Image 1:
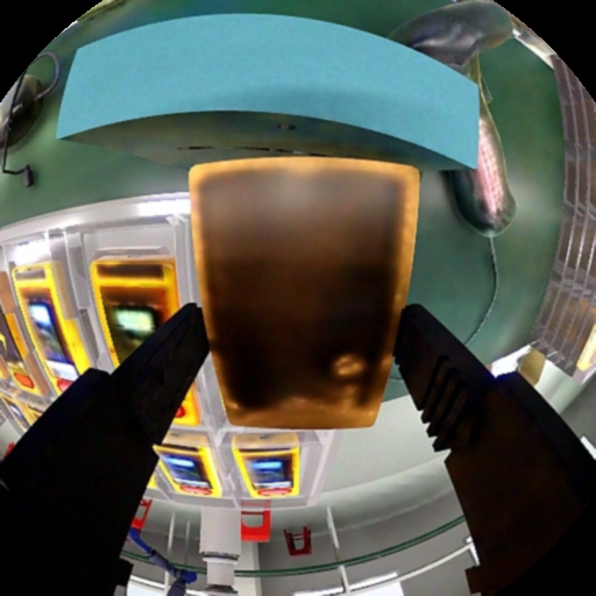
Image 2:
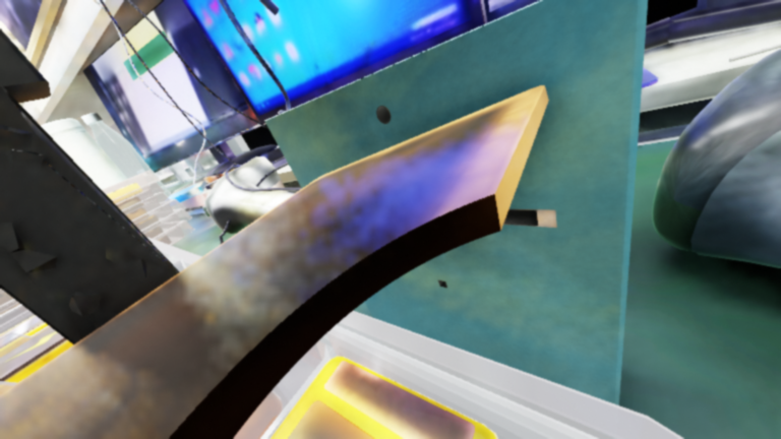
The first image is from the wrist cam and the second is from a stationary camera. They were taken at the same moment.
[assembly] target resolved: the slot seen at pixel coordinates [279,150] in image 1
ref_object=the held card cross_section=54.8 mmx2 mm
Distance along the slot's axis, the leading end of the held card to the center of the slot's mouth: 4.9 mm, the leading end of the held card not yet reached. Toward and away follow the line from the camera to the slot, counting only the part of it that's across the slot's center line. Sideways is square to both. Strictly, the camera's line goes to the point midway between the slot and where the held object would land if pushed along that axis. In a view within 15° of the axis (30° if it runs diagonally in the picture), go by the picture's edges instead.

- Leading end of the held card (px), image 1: (304, 157)
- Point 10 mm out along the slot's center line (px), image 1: (276, 182)
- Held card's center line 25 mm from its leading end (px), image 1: (303, 262)
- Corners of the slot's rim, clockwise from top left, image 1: (185, 147), (370, 164), (365, 165), (189, 149)
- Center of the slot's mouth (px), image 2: (418, 213)
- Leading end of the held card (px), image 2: (398, 149)
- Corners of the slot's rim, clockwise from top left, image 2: (346, 205), (536, 210), (538, 225), (350, 214)
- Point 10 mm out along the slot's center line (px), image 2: (396, 235)
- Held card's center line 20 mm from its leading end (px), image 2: (339, 198)
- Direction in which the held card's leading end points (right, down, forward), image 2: [0.49, -0.56, 0.67]
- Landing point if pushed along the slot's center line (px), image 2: (411, 140)
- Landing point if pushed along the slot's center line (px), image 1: (306, 137)
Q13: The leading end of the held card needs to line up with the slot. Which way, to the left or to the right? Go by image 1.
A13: Left
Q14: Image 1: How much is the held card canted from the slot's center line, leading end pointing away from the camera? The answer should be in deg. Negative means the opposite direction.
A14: -1
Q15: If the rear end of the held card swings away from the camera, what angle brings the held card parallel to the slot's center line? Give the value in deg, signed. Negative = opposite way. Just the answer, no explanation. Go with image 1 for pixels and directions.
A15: -1
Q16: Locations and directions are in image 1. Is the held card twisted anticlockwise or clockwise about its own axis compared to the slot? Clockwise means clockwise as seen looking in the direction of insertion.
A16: Anticlockwise
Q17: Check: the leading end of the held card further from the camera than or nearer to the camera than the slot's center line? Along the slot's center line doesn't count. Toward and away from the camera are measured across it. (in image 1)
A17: Nearer
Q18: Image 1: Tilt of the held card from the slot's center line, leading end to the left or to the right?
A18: Left
